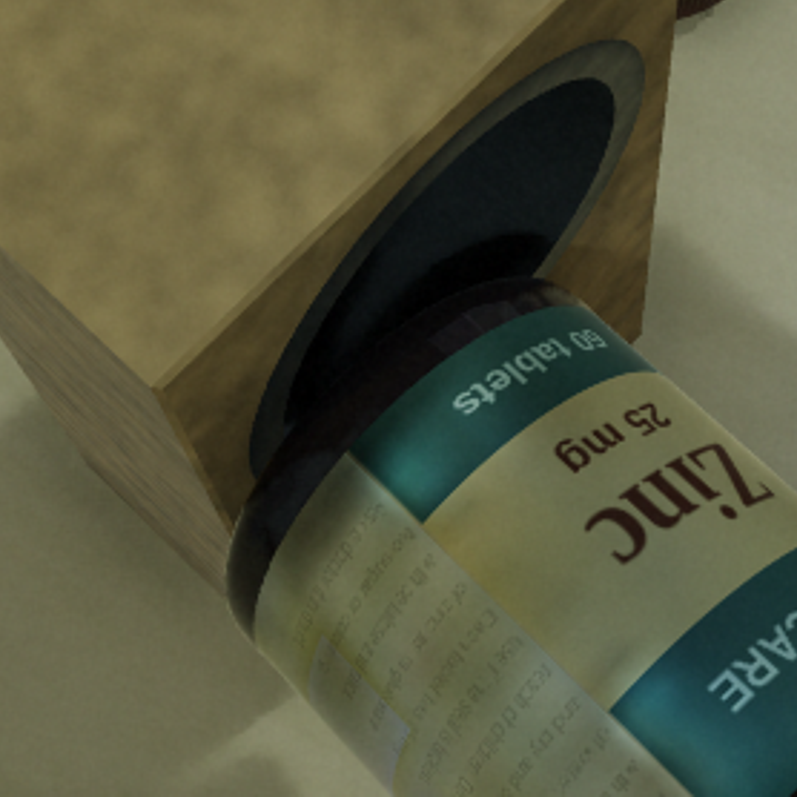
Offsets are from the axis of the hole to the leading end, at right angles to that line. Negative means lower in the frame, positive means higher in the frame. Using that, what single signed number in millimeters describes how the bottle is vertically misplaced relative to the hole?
-17 mm
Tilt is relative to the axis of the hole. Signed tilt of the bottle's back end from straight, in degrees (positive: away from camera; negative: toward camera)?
-7.7°
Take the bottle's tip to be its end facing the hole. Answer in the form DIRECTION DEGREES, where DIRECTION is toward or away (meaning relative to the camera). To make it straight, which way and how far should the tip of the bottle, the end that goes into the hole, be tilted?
toward 7.7
